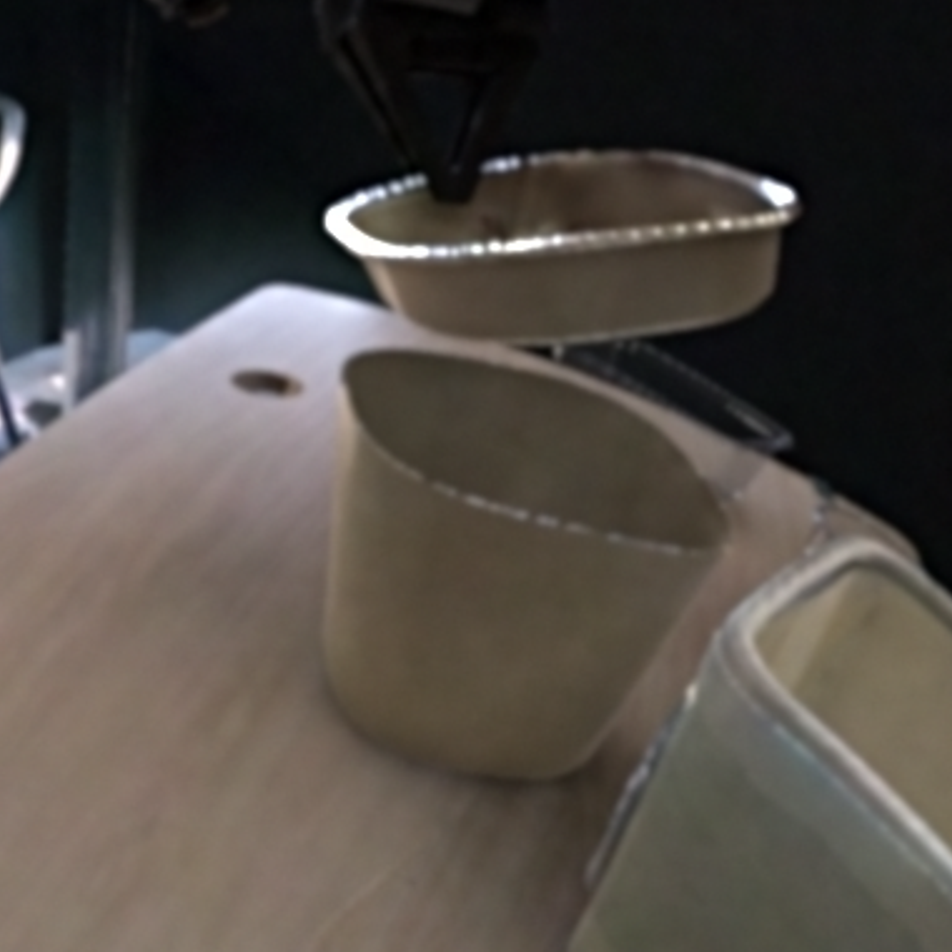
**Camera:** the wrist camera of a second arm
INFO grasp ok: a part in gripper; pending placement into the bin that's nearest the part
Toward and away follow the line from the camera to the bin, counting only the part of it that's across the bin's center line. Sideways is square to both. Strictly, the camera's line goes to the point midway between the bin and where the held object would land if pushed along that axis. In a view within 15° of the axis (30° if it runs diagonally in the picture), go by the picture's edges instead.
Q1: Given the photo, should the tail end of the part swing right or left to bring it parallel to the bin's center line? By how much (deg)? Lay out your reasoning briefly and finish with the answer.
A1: Leading end at (572, 283)
30 mm back along its center line: (553, 205)
If it were straight, that would be at (591, 209)
The difference has a component of 38.1 px left
At about 3.08 px/mm, that's 38.1 / 3.08 = 12.4 mm
Its tail end leans asin(12.4 / 30) = 24° that way, so its leading end points right
Answer: Right, 24°
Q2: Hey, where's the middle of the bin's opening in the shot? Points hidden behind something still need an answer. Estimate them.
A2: (539, 433)
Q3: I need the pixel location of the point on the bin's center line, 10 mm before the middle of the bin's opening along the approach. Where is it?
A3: (546, 410)
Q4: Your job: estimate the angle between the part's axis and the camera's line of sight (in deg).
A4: 74°
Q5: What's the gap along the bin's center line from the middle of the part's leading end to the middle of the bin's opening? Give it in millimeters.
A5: 58.4 mm
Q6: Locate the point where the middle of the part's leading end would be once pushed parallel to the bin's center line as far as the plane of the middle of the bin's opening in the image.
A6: (533, 419)
